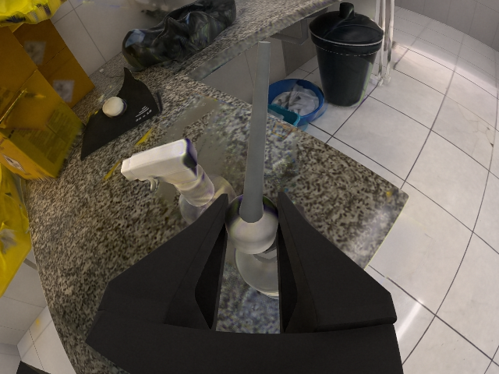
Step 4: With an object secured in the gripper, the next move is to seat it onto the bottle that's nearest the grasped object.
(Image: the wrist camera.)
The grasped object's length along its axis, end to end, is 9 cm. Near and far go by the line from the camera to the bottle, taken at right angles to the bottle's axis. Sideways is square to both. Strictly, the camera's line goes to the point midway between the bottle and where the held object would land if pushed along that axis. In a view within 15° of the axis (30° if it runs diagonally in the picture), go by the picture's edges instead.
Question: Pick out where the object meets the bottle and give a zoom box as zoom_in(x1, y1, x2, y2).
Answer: zoom_in(180, 140, 320, 280)
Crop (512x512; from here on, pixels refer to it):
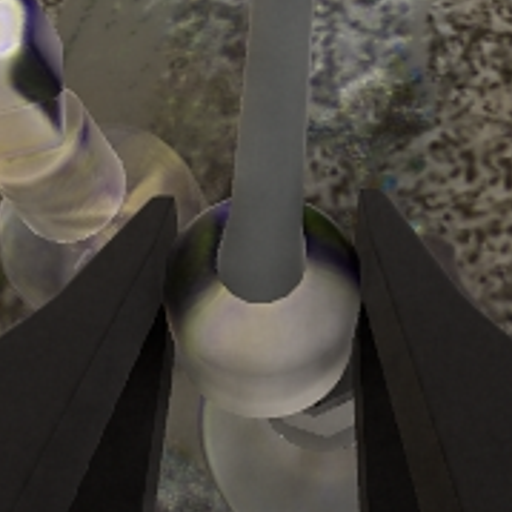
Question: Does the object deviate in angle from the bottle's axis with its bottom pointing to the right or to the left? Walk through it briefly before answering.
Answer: Bottom at [264, 333]
50 mm back along its center line: [256, 135]
If it were straight, that would be at [163, 150]
The difference has a component of 90.5 px to the right
At about 10.83 px/mm, that's 90.5 / 10.83 = 8.4 mm
Its upper end leans asin(8.4 / 50) = 10° that way, so its bottom points to the left
So: Left
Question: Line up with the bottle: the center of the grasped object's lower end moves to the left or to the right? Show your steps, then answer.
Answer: Bottom at [264, 333], bottle at [312, 355]
Gap along the axis ≈ 16.9 mm
Pushed straight on, it lands at [284, 369]
Its miss has a component of 31.8 px to the left
Scale that way ≈ 6.28 px/mm
Offset = 31.8 / 6.28 = 5.1 mm
So: Right
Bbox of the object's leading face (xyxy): [176, 255, 352, 418]
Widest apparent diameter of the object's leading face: 176 px
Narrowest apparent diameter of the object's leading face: 162 px
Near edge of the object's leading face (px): [301, 410]
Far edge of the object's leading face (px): [229, 261]
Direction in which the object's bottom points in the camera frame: [0.02, 0.53, 0.85]
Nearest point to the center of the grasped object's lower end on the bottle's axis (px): [296, 318]
